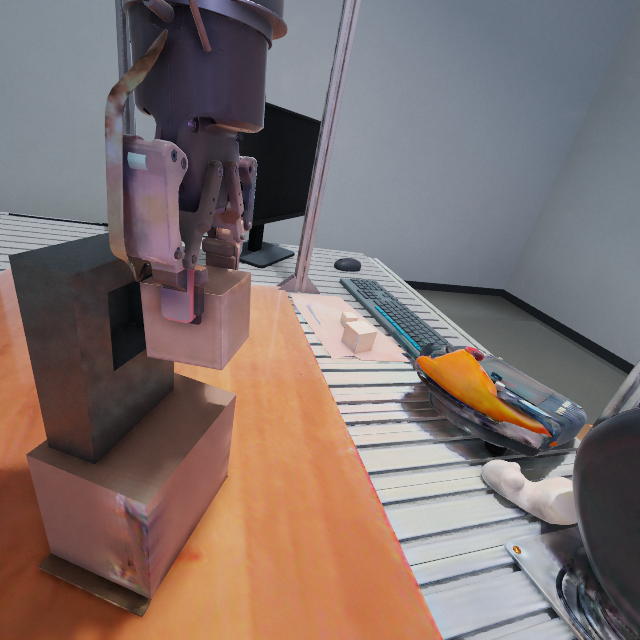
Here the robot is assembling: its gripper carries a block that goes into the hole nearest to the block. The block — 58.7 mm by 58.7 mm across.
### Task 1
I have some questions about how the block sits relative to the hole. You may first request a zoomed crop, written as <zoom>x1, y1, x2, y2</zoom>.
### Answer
<zoom>70, 230, 280, 440</zoom>
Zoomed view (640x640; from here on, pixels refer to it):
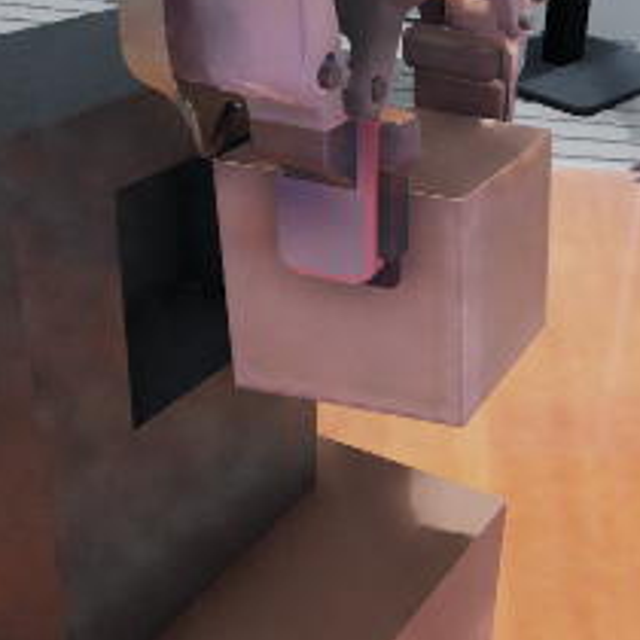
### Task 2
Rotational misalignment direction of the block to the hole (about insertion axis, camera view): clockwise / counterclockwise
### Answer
clockwise
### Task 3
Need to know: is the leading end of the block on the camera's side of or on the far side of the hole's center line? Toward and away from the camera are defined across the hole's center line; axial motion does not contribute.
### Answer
Far side
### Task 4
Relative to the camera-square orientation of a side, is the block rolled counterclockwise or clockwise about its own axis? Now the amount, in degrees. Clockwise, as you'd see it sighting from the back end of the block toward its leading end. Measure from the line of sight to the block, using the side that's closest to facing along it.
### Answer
Counterclockwise, 26°
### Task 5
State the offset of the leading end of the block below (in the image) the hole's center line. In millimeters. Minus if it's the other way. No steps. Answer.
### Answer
-12
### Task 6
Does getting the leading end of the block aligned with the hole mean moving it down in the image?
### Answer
Yes
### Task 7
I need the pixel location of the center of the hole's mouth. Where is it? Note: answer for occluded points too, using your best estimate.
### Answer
(219, 263)
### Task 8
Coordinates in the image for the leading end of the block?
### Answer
(293, 234)
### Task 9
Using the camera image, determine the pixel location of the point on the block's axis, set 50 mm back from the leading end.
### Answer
(478, 265)
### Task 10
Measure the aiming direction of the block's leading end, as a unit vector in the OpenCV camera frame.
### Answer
[-0.98, -0.16, 0.10]
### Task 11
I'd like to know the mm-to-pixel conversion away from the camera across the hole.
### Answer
2.5
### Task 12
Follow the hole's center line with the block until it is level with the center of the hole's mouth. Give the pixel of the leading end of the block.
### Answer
(270, 227)
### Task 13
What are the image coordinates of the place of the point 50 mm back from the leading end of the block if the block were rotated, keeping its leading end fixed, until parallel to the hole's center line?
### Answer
(471, 287)
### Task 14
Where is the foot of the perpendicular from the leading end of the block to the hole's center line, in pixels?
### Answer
(243, 270)
